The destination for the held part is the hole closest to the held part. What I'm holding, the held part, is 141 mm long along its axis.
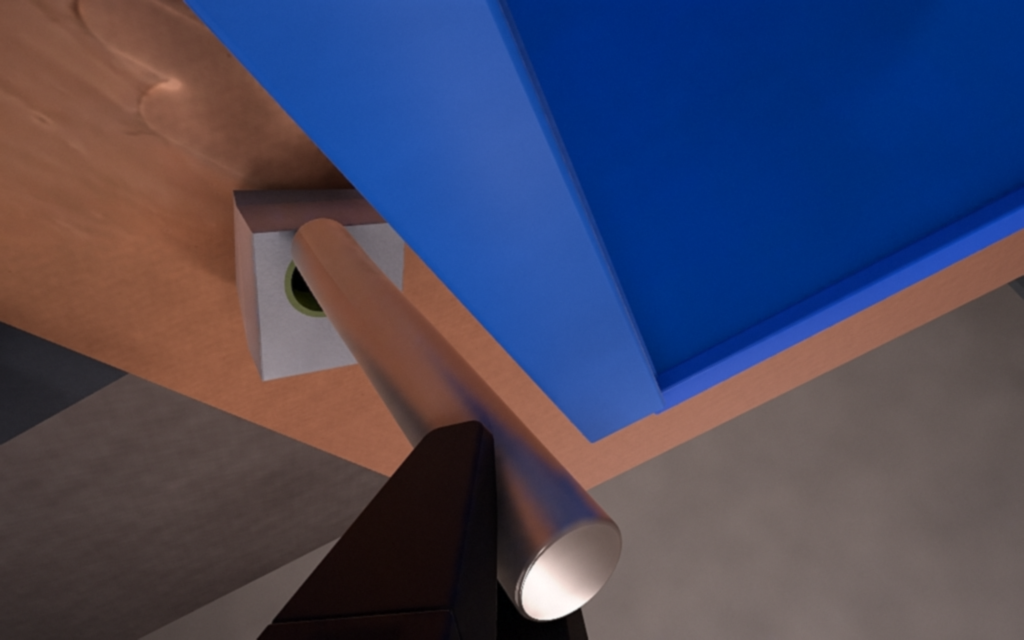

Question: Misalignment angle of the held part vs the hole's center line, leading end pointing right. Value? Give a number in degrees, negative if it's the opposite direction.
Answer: 1.3

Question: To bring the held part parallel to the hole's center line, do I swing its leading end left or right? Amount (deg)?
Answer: left, 1.3 degrees

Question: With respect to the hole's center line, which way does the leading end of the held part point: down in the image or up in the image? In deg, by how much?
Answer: down, 2.9 degrees

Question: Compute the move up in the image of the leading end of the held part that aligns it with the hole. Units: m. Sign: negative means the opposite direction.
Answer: -0.015
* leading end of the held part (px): (319, 245)
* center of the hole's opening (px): (327, 278)
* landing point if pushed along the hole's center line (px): (313, 237)
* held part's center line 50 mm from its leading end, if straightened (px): (376, 319)
